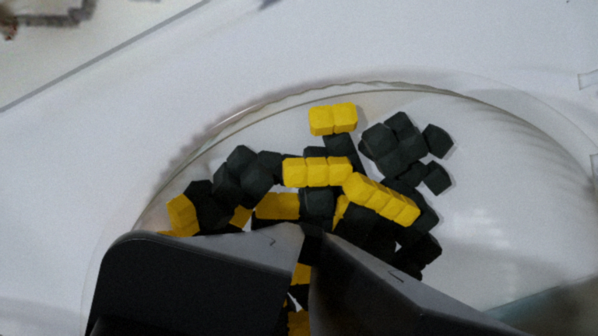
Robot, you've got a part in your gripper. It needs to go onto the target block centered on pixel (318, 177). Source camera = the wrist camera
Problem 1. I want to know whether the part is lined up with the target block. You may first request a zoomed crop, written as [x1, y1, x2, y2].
[210, 100, 440, 330]
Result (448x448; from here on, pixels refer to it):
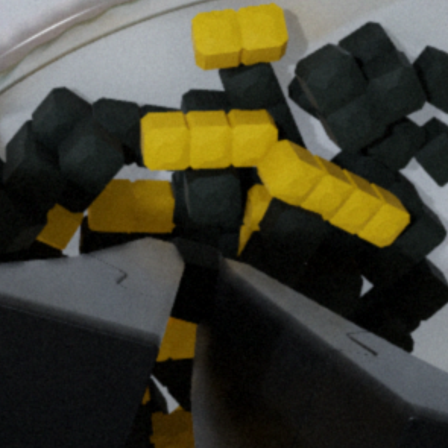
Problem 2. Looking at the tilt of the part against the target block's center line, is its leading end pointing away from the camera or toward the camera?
away
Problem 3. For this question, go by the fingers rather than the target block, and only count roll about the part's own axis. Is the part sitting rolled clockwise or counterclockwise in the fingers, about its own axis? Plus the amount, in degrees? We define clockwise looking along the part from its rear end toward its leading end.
1° clockwise
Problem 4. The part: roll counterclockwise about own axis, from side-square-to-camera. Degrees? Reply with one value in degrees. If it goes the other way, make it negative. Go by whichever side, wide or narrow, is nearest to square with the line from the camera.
-17
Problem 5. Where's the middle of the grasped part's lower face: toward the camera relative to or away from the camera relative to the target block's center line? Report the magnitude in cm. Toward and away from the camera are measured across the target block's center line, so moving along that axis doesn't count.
0.21 cm toward
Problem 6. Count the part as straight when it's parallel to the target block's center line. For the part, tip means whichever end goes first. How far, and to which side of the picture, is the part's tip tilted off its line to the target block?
6° to the right
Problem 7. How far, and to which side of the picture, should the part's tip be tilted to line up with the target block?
6° to the left
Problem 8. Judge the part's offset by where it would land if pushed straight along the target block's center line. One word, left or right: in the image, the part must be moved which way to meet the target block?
right
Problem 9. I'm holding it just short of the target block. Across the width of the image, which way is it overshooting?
To the left.
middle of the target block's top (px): [211, 150]
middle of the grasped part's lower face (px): [188, 269]
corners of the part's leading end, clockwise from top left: [167, 233], [227, 251], [208, 304], [149, 287]
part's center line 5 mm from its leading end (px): [187, 286]
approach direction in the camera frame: [-0.11, -0.45, 0.89]
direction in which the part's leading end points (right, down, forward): [0.02, -0.37, 0.93]
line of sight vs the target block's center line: 29°
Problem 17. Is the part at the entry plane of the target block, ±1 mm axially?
no
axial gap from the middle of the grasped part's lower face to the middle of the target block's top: 3.46 cm
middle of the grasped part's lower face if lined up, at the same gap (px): [246, 267]
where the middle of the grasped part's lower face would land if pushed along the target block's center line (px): [161, 151]
